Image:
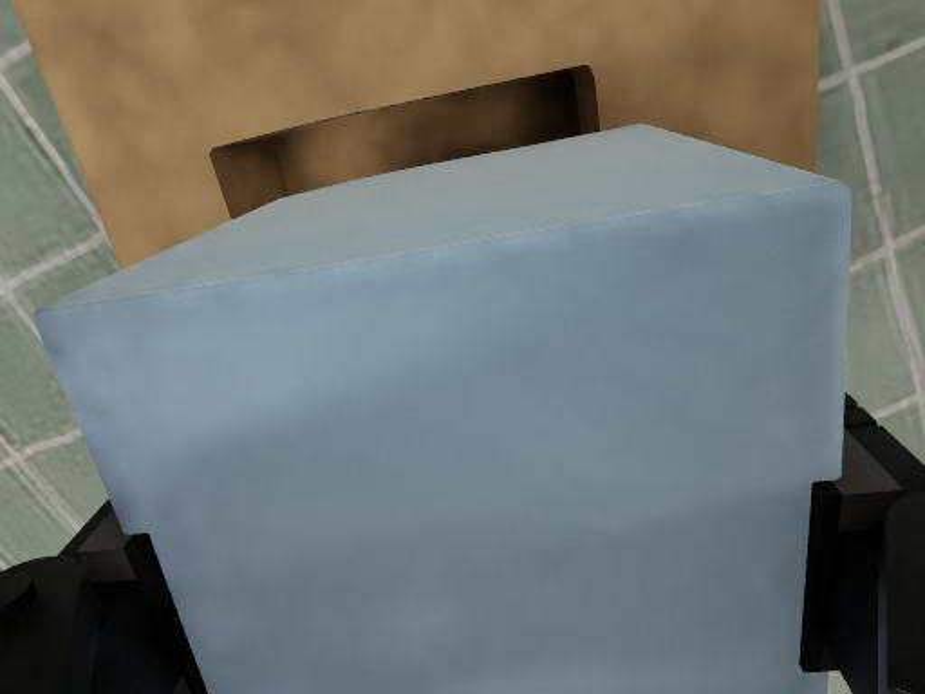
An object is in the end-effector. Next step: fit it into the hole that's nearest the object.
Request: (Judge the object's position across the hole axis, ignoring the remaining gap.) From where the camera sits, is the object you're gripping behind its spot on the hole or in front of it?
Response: Behind

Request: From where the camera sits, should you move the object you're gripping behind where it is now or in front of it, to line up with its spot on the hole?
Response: In front

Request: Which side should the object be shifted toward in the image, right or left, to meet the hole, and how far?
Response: Left, 12.2 mm

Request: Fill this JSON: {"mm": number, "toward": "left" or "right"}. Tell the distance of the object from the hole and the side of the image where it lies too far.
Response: {"mm": 12.2, "toward": "right"}
